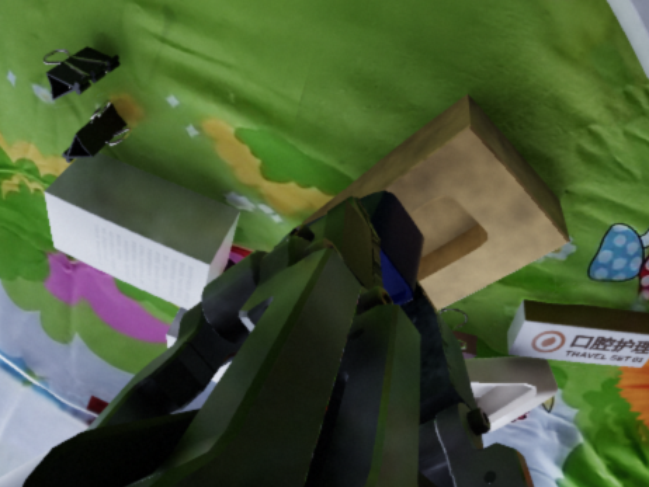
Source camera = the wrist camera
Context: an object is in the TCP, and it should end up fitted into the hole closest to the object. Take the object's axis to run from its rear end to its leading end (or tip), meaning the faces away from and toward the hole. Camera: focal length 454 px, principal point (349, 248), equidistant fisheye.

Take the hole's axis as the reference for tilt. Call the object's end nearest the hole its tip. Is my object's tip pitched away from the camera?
Yes.
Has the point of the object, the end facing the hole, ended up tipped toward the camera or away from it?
Away from it
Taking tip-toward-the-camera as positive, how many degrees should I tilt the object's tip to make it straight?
3 degrees
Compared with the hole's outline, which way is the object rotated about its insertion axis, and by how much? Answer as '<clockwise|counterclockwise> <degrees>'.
clockwise 10
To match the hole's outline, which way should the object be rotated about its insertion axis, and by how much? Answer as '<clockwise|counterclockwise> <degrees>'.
counterclockwise 10
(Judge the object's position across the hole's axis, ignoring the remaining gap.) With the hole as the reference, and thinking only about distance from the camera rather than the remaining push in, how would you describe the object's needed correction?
Further from the camera
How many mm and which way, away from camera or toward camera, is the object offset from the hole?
12.9 mm toward the camera.
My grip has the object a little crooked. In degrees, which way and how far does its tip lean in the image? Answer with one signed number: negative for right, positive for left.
-7°
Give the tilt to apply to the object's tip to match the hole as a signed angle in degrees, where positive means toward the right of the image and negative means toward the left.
-7°
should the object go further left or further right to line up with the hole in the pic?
further right
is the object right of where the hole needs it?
no
